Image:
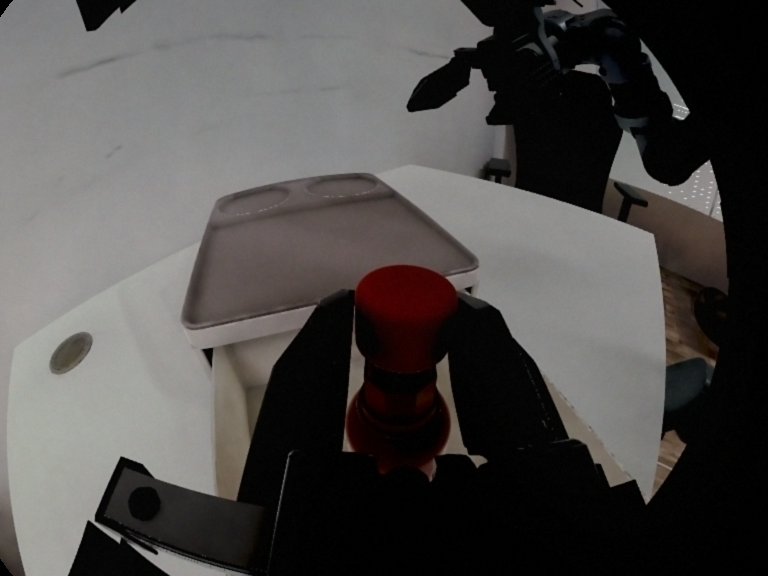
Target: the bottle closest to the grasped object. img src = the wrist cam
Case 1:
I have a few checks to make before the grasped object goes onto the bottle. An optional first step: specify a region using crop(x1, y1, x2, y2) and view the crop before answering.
crop(330, 240, 490, 400)
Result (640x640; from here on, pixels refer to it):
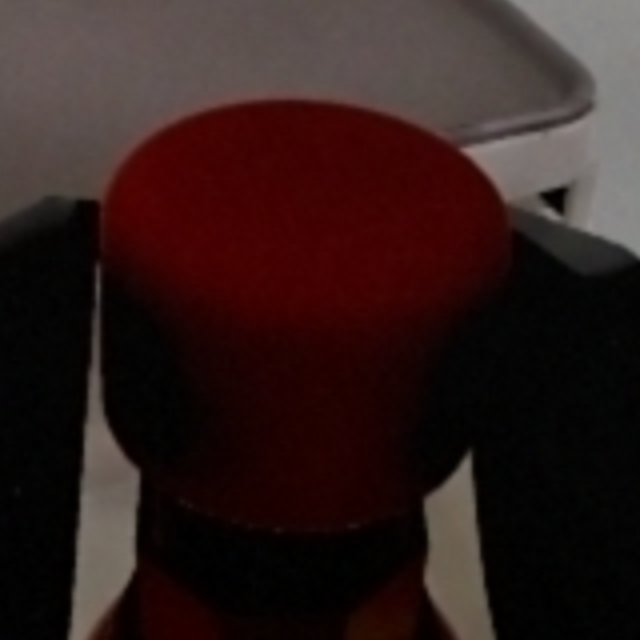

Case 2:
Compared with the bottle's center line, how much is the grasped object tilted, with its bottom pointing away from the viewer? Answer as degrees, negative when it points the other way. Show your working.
If it were straight, the grasped object would be seen about 46° from end-on
It's seen about 49° from end-on
Its rear end leans 49 - 46 = 3° away from the viewer, so its bottom points toward the viewer
=> -3

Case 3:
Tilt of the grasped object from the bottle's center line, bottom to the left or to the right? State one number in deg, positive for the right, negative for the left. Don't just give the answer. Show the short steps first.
Bottom at (290, 396)
20 mm back along its center line: (310, 188)
If it were straight, that would be at (296, 194)
The difference has a component of 14.1 px to the right
At about 13.9 px/mm, that's 14.1 / 13.9 = 1.0 mm
Its rear end leans asin(1.0 / 20) = 3° that way, so its bottom points to the left
=> -3

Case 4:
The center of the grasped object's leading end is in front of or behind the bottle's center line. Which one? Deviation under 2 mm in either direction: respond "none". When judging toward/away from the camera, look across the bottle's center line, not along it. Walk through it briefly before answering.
Bottom at (290, 396), bottle at (282, 500)
Gap along the axis ≈ 6.7 mm
Pushed straight on, it lands at (287, 452)
Its miss has a component of 47.7 px away from the viewer
Scale that way ≈ 8.8 px/mm
Offset = 47.7 / 8.8 = 5.4 mm
=> behind
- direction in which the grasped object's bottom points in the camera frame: [-0.04, 0.84, 0.54]
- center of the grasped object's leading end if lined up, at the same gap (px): (284, 444)
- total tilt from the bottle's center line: 4 degrees
